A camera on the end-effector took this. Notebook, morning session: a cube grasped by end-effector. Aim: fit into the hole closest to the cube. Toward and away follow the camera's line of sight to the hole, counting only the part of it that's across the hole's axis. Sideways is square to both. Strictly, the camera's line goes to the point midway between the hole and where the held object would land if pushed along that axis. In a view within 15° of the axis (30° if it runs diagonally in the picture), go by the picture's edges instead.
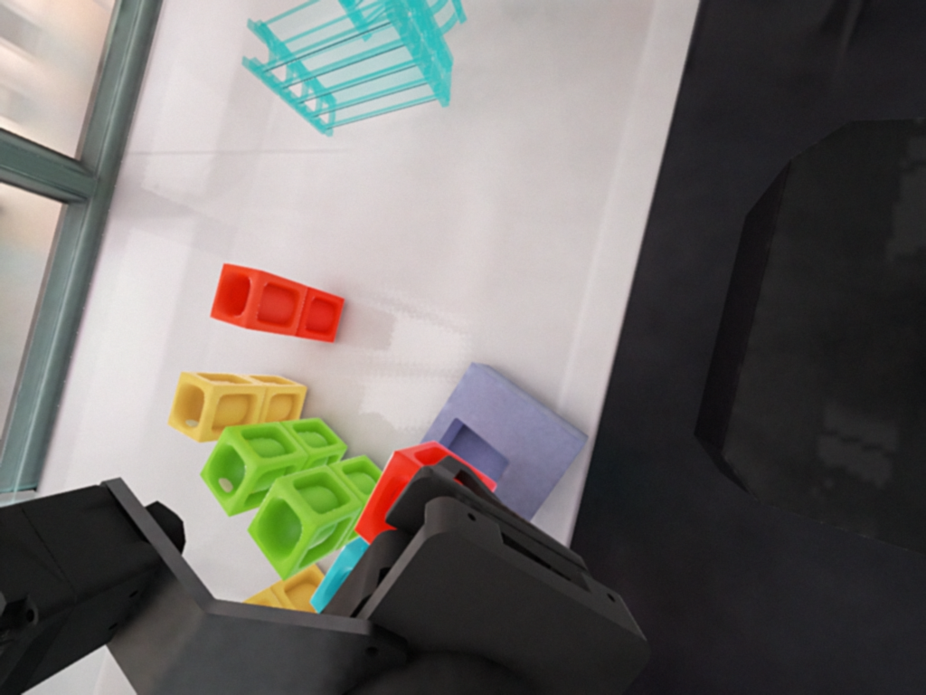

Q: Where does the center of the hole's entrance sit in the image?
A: (463, 465)
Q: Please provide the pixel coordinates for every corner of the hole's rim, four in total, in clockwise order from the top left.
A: (455, 416), (510, 461), (471, 517), (420, 470)
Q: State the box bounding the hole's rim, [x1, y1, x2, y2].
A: [420, 416, 510, 517]
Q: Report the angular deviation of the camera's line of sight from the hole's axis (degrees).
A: 25.6
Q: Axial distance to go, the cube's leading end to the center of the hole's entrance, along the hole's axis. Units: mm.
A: 34.9 mm
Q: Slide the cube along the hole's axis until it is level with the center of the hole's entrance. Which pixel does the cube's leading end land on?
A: (469, 479)
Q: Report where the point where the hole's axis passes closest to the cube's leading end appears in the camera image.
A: (439, 478)
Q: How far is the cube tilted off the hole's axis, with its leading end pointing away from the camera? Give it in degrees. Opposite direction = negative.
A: 2.6
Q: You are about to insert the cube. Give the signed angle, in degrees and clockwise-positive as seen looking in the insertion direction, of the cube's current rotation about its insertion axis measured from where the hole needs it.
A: -6.5°
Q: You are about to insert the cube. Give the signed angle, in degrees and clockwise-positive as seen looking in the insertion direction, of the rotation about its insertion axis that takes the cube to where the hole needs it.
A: +6.5°
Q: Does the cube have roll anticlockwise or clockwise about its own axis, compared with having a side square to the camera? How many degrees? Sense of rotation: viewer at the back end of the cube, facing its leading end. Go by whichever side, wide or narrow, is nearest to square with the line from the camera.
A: 27.5 degrees anticlockwise
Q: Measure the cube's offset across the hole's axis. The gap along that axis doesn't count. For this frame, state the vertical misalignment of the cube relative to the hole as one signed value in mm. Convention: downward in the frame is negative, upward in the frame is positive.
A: -9.6 mm
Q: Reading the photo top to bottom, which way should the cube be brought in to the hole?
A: Toward the top
